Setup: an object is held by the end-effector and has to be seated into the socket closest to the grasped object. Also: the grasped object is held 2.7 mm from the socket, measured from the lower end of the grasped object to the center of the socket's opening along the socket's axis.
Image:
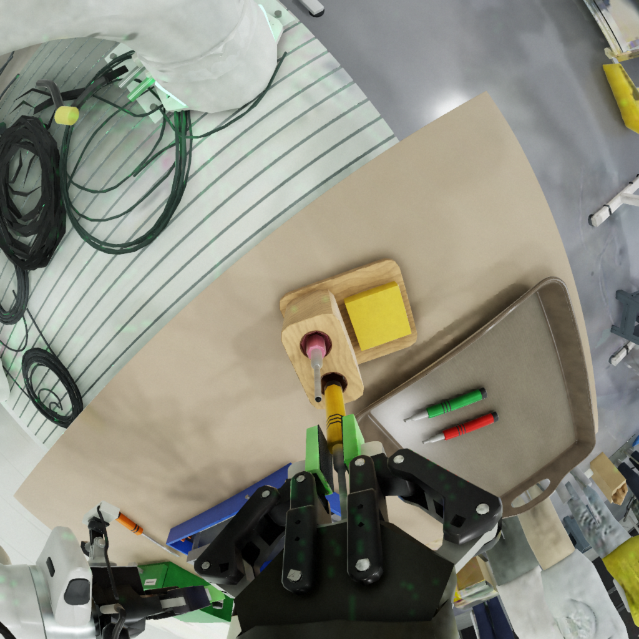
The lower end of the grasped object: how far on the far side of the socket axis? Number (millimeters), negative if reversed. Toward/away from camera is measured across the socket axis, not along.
0

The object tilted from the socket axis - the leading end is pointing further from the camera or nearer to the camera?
Further

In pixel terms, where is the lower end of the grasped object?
(333, 387)

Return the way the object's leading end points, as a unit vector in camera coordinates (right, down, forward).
[-0.01, -0.31, 0.95]

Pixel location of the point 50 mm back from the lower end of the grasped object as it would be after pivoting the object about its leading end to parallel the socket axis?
(337, 428)

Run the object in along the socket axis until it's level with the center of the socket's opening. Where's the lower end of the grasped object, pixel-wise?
(332, 385)

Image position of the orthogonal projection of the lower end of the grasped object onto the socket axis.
(332, 386)
